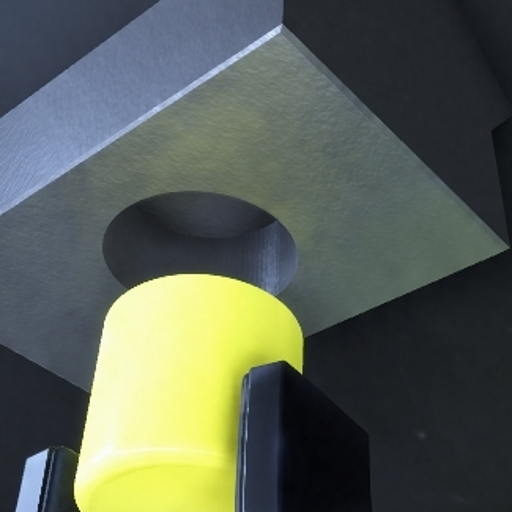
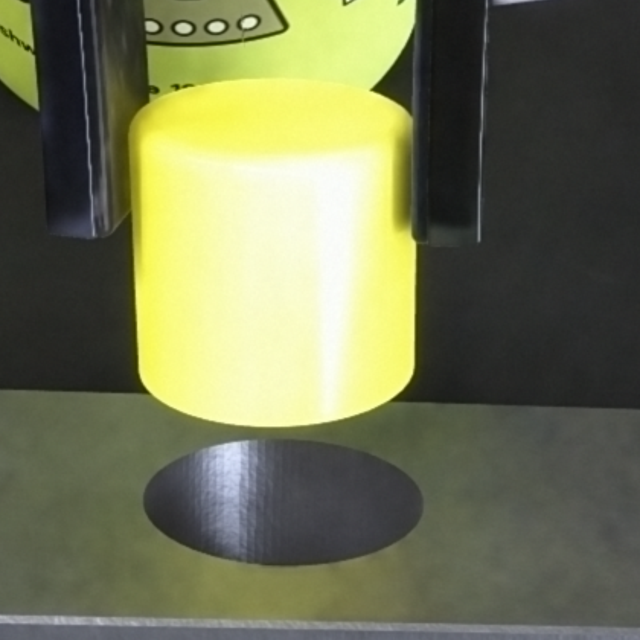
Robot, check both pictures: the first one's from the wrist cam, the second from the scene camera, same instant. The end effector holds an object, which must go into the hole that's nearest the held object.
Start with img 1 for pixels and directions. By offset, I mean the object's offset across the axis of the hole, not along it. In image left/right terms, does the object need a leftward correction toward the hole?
Yes

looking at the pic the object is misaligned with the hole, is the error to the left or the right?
to the right

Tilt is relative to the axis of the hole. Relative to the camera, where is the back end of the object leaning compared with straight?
Toward the camera
